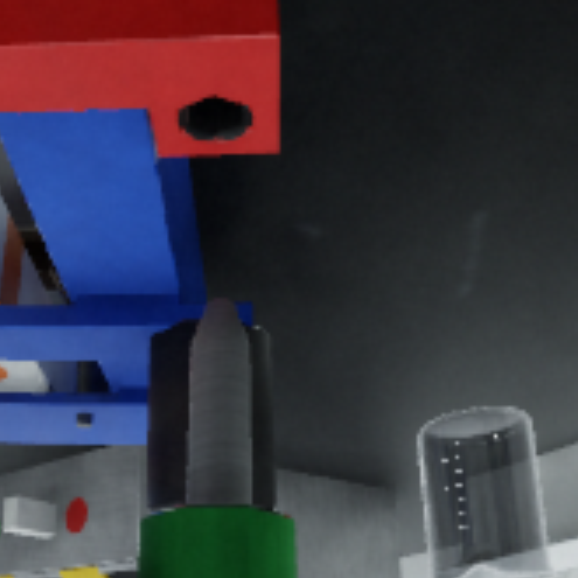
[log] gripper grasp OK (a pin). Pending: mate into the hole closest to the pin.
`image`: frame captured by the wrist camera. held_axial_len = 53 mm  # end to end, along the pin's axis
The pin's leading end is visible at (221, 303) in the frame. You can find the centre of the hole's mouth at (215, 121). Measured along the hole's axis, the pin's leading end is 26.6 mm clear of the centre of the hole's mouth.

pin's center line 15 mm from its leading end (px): (219, 435)
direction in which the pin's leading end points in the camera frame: [0.00, -0.74, 0.67]
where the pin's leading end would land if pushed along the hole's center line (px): (218, 99)
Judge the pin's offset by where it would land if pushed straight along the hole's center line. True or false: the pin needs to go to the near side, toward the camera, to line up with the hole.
False
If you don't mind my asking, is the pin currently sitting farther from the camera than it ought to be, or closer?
closer
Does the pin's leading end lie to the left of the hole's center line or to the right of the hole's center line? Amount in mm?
right, 0.5 mm
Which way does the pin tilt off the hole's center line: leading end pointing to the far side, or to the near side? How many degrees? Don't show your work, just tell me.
far side, 6 deg
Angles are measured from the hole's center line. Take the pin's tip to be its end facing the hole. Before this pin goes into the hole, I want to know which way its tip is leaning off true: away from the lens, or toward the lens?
Away from the lens
